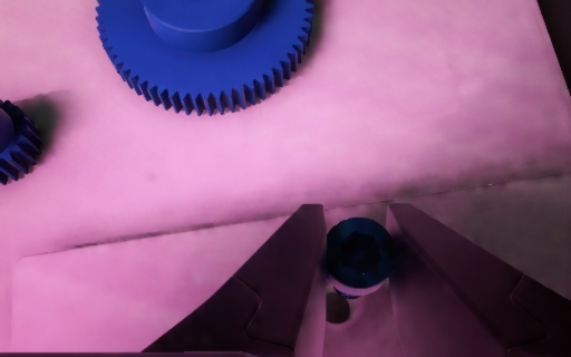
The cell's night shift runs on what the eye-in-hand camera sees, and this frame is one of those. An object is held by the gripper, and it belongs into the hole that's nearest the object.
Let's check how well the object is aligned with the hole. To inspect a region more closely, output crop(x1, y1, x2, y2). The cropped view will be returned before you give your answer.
crop(300, 237, 420, 357)
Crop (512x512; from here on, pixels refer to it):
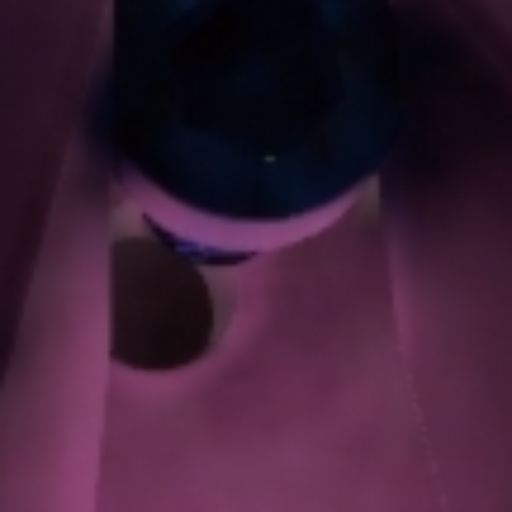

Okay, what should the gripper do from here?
Tilt the object's rear end 2° right, pivoting on its bottom. Move the object 0.0025 m left and 0.0038 m toward the bottom of the picture. Then slide it straight in.

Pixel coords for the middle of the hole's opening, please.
[154, 284]

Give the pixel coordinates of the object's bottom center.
[213, 186]

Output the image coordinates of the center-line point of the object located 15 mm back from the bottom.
[231, 128]

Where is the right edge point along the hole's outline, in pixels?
[236, 284]

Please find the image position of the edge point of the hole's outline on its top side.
[151, 201]

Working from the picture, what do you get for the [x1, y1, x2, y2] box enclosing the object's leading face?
[134, 107, 293, 266]

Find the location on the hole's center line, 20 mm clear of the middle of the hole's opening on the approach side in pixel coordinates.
[183, 231]

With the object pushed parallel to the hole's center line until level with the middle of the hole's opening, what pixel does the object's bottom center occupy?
[198, 213]

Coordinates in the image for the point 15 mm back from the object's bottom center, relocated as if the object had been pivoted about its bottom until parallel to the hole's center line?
[244, 132]

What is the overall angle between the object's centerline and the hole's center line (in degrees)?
2
